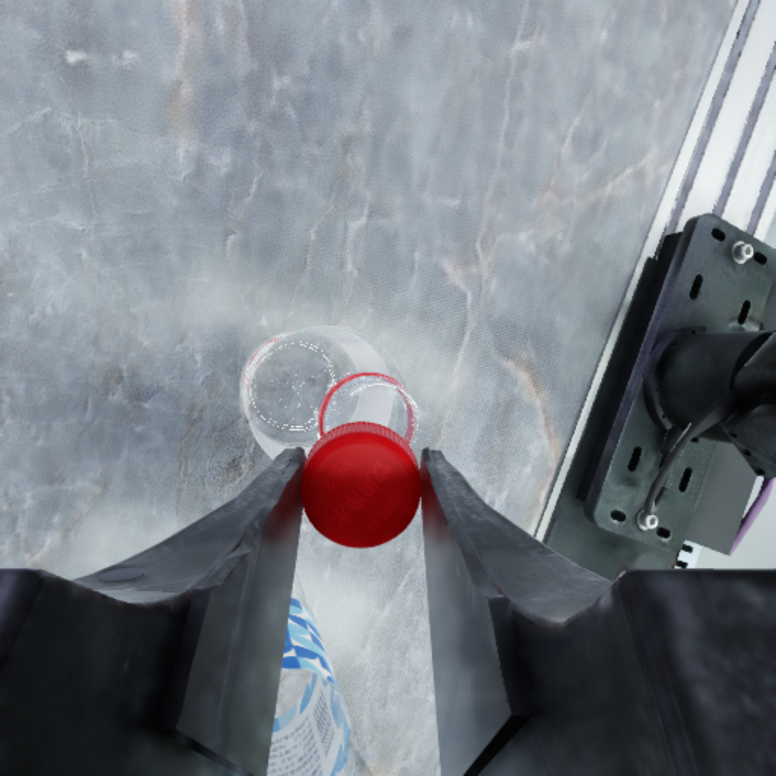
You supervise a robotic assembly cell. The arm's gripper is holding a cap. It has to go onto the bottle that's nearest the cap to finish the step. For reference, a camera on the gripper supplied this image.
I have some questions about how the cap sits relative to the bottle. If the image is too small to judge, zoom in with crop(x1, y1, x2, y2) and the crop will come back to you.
crop(190, 340, 470, 620)
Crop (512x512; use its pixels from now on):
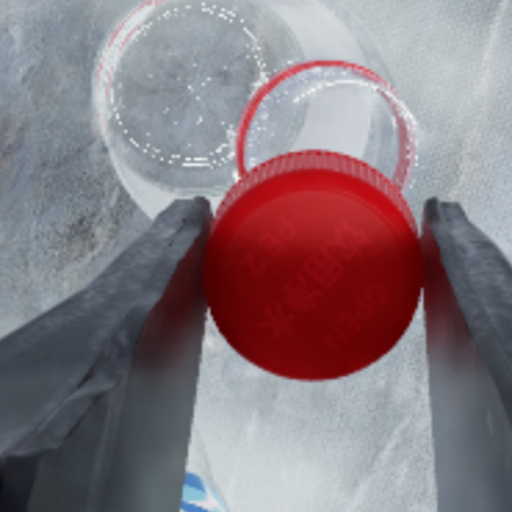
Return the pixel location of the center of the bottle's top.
[347, 160]
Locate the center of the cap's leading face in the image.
[313, 253]
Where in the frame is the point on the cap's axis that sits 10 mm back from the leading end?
[313, 277]
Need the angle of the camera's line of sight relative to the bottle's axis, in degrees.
17°
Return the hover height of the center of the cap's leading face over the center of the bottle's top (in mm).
11.2 mm
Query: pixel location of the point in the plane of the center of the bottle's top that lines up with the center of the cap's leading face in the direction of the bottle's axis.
[295, 237]
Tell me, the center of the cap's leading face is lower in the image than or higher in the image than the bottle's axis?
Lower
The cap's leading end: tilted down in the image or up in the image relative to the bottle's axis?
Up
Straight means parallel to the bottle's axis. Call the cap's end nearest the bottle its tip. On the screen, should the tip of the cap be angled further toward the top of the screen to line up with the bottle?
No
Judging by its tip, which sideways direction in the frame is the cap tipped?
Right
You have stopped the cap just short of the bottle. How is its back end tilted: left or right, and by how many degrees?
Left, 14°
